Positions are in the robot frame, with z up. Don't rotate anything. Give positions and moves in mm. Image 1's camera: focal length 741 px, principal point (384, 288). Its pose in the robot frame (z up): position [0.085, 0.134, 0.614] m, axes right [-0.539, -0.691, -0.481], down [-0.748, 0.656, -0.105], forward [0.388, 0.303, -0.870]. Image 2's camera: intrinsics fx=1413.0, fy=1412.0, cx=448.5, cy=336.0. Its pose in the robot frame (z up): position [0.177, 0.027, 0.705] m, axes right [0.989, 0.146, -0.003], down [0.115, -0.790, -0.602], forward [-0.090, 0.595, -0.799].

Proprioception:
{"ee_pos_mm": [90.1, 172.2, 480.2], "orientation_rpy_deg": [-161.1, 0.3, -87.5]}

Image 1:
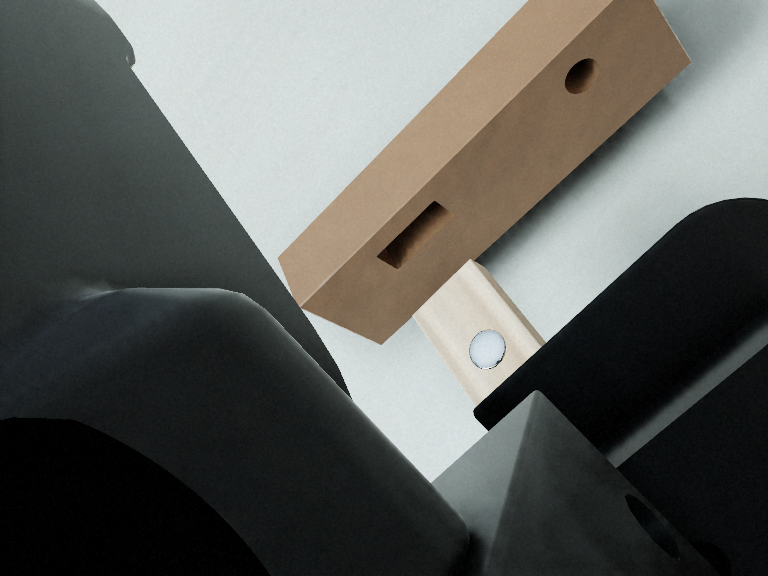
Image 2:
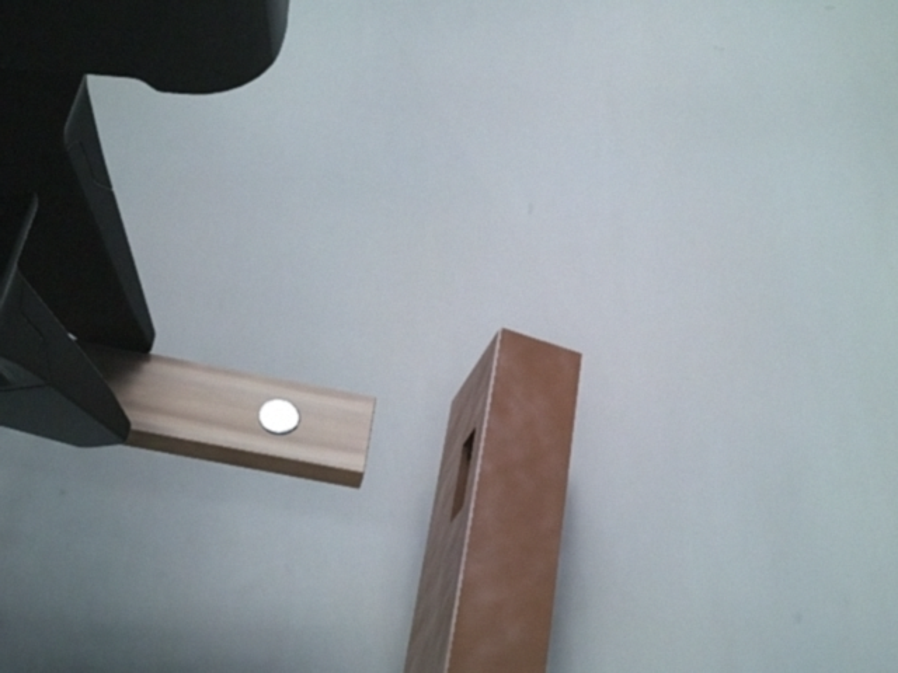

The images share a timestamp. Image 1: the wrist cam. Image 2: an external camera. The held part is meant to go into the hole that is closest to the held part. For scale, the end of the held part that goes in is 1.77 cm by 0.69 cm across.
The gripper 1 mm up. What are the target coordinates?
[90.1, 172.2, 481.2]
